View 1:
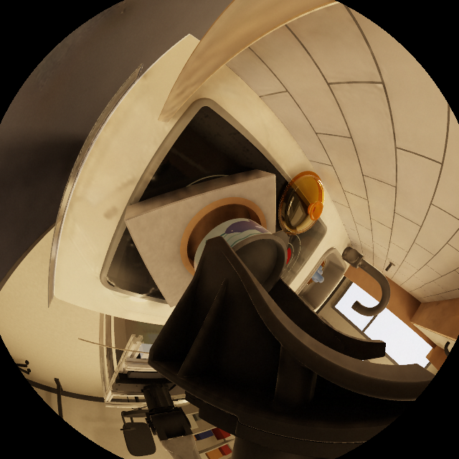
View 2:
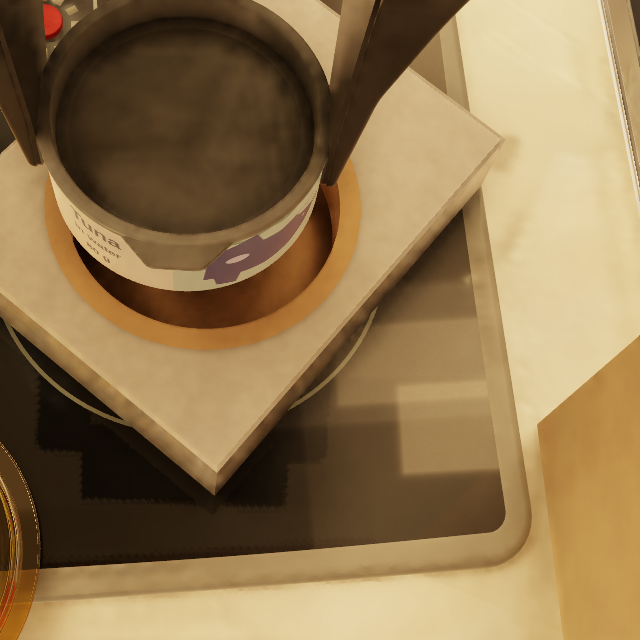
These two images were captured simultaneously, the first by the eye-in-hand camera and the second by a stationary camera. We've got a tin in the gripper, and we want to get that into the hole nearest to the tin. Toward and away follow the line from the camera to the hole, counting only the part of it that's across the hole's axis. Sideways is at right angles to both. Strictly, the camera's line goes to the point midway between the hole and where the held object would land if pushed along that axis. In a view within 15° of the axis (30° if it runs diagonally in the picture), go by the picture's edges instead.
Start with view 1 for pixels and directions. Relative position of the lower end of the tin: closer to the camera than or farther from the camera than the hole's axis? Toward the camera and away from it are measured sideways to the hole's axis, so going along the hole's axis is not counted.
farther

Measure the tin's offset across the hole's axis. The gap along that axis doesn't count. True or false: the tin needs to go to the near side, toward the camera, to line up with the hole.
True
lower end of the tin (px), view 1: [232, 255]
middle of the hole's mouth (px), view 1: [227, 243]
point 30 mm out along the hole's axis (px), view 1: [247, 265]
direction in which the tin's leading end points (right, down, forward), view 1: [-0.47, -0.42, 0.78]
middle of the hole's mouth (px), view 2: [205, 200]
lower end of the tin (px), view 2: [187, 167]
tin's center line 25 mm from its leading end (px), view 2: [186, 117]
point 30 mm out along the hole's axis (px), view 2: [206, 142]
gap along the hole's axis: 8.4 mm
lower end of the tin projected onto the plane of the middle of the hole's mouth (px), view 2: [187, 182]
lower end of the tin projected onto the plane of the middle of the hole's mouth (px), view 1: [228, 250]
